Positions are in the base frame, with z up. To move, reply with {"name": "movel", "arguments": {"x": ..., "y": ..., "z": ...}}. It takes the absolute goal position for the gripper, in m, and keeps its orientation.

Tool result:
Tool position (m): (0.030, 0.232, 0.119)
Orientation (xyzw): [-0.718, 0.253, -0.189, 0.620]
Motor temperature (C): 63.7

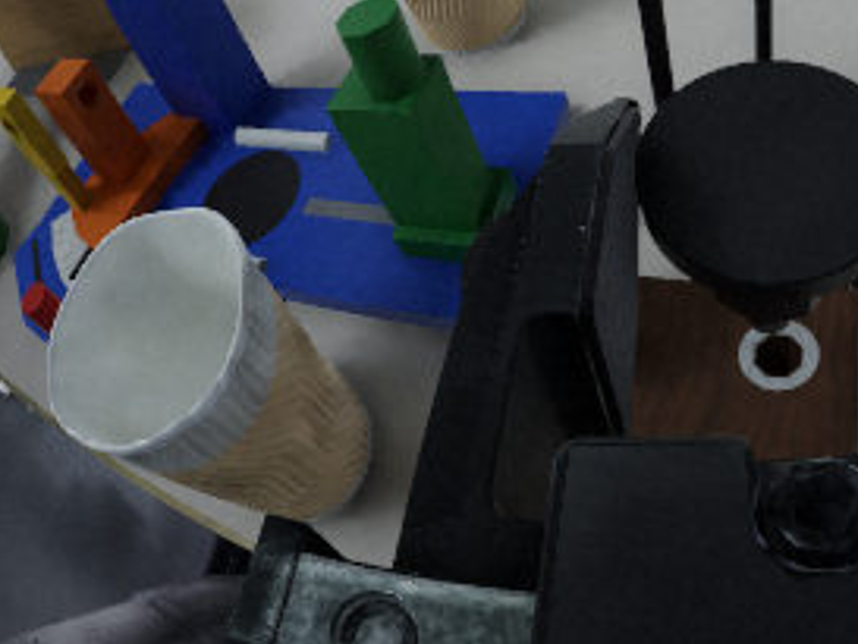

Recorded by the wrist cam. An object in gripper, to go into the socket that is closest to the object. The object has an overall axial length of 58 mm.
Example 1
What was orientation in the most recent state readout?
[-0.718, 0.253, -0.189, 0.620]
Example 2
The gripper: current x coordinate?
0.030
